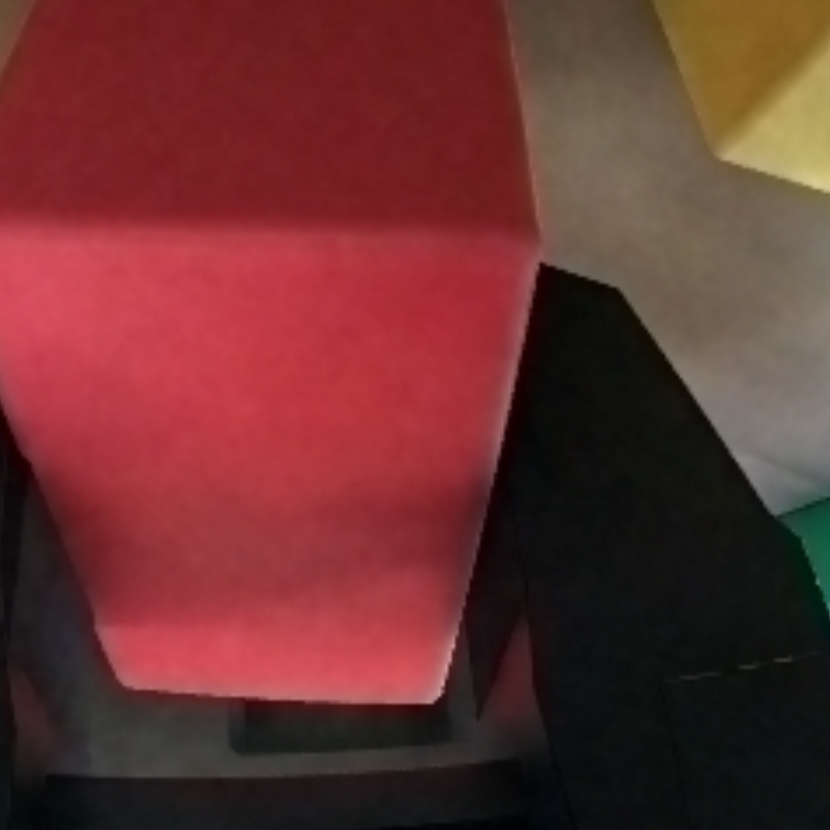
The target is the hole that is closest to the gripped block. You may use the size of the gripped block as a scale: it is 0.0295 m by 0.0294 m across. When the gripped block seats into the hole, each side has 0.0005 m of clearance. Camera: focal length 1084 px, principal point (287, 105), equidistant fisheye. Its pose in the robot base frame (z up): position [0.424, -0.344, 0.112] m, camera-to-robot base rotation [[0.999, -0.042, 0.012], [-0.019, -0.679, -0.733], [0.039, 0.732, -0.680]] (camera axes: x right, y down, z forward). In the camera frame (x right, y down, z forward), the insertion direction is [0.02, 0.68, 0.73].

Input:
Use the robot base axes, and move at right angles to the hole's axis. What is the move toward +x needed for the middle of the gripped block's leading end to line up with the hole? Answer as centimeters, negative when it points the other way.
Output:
+0.74
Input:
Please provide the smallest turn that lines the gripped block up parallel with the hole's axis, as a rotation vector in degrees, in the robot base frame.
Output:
[8, 0, 0]
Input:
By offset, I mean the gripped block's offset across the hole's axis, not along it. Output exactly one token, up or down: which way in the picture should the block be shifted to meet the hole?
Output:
up
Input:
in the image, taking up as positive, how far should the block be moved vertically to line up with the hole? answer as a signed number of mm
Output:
+0.7 mm
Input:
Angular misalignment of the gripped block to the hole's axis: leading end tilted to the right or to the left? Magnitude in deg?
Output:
right, 1°
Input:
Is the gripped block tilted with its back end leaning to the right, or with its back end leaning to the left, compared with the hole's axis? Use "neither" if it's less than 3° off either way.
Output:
neither
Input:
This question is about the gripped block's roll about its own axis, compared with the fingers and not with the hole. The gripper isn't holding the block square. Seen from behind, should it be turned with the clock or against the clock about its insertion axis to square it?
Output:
It should be turned against the clock.
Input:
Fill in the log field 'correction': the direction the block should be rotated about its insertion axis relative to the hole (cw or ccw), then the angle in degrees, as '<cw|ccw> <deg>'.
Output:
ccw 6
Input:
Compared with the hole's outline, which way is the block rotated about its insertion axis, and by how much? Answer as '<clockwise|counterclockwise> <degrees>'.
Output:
clockwise 6
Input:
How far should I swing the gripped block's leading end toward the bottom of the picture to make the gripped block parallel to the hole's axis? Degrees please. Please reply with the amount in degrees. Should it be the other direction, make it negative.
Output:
-8
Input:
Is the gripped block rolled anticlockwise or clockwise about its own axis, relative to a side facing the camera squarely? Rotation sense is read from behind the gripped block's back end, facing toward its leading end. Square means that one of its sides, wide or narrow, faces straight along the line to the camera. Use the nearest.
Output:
clockwise
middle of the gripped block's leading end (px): (288, 564)
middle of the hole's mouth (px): (353, 629)
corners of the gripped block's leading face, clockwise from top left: (159, 433), (438, 444), (440, 708), (116, 690)
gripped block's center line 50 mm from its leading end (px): (263, 194)
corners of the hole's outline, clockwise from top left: (225, 520), (465, 507), (491, 739), (229, 755)
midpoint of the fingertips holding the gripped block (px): (267, 377)
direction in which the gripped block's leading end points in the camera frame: [0.03, 0.78, 0.63]
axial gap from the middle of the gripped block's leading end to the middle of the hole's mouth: 2.80 cm
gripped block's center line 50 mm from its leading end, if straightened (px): (272, 287)
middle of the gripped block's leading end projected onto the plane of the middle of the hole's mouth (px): (292, 635)
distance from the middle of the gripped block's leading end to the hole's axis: 0.74 cm
